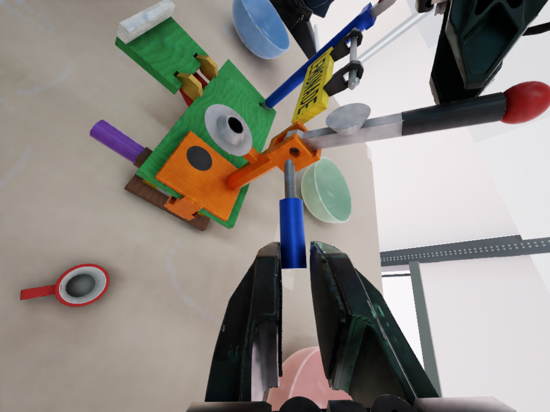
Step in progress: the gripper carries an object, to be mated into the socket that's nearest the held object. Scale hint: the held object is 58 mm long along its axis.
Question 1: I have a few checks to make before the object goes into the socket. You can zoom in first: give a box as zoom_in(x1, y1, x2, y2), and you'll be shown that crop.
zoom_in(220, 80, 360, 220)
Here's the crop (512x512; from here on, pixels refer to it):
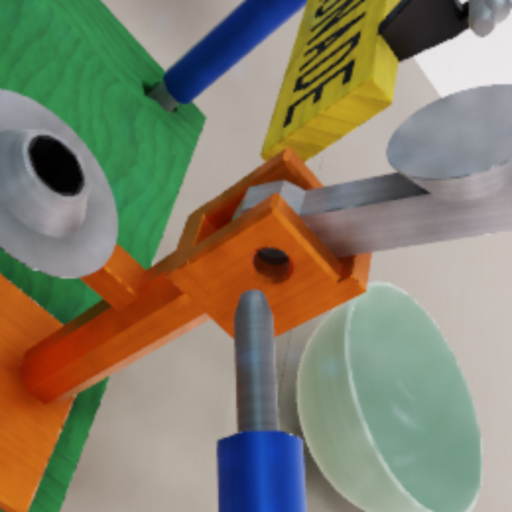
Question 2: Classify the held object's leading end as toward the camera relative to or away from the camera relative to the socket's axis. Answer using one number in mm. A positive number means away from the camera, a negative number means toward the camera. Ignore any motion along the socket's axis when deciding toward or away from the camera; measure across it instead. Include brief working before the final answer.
Leading end at (252, 294), socket at (270, 265)
Gap along the axis ≈ 16.5 mm
Pushed straight in, it lands at (271, 226)
Its miss has a component of 37.9 px toward the camera
Scale that way ≈ 4.68 px/mm
Offset = 37.9 / 4.68 = 8.1 mm
Final answer: -8.1
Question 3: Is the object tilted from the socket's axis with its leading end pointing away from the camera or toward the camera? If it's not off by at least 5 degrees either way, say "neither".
toward
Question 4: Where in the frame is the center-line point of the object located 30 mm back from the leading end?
(260, 481)
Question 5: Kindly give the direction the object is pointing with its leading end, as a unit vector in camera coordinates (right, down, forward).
[-0.02, -0.95, 0.31]
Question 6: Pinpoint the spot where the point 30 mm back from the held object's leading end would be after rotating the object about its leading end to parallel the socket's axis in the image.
(210, 450)
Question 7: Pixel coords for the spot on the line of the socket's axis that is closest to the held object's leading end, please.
(253, 332)
